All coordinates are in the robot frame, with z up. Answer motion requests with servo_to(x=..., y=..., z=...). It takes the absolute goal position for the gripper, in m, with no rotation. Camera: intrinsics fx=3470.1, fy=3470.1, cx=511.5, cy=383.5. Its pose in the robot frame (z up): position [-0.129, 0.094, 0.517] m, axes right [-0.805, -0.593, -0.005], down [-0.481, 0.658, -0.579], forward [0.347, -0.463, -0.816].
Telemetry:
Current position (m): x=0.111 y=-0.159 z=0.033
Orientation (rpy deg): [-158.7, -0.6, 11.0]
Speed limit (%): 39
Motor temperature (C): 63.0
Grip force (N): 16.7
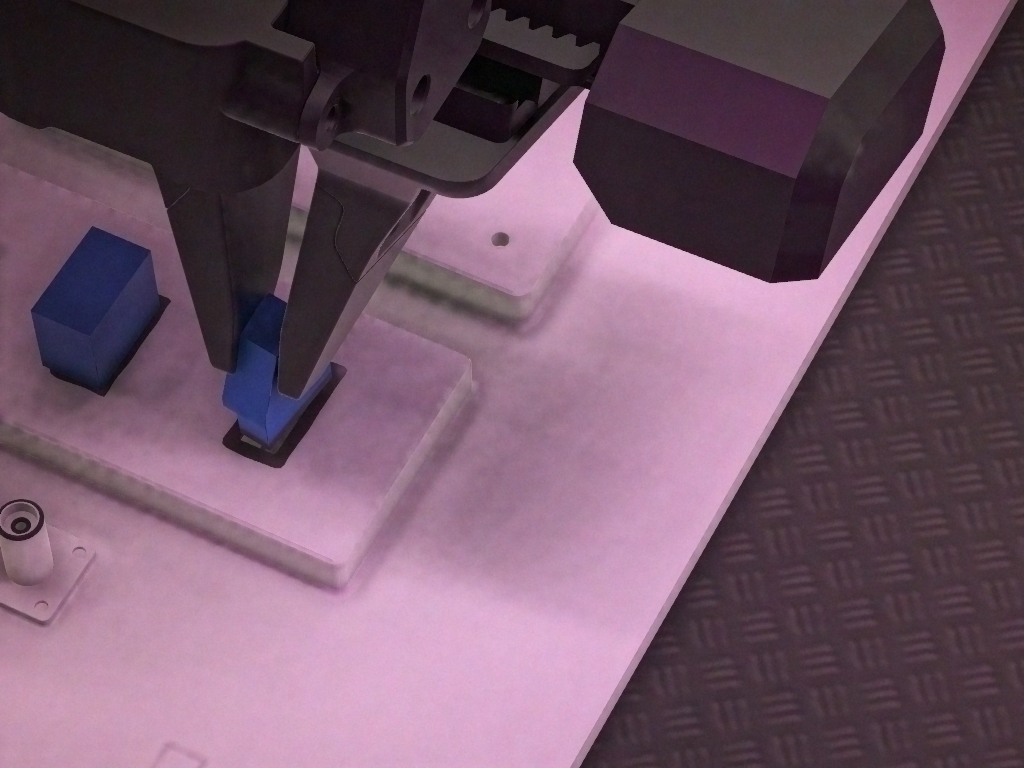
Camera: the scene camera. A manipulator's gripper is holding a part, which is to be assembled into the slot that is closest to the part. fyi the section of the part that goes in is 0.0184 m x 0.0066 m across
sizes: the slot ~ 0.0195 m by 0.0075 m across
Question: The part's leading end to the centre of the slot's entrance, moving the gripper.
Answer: servo_to(x=0.112, y=-0.159, z=0.031)
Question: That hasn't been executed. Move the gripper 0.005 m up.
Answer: servo_to(x=0.111, y=-0.159, z=0.038)
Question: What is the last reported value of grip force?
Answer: 16.7 N
